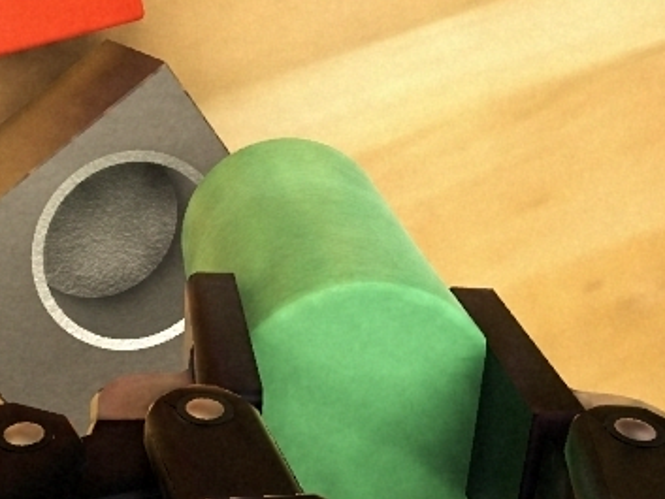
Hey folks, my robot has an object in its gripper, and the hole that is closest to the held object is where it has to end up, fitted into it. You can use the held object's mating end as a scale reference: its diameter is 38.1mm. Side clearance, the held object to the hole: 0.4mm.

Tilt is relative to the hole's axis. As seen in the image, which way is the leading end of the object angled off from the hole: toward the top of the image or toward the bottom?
top

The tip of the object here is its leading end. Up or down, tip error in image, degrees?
Up 4°

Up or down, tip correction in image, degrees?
Down 4°

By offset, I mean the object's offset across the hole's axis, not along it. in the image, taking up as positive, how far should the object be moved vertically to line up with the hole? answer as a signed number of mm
-10.9 mm

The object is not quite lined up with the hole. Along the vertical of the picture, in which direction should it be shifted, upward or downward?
Downward

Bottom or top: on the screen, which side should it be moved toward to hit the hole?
bottom

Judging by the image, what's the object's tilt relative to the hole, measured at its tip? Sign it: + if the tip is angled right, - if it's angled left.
16°

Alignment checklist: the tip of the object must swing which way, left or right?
left

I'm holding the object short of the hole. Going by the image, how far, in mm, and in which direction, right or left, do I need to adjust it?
19.5 mm, left
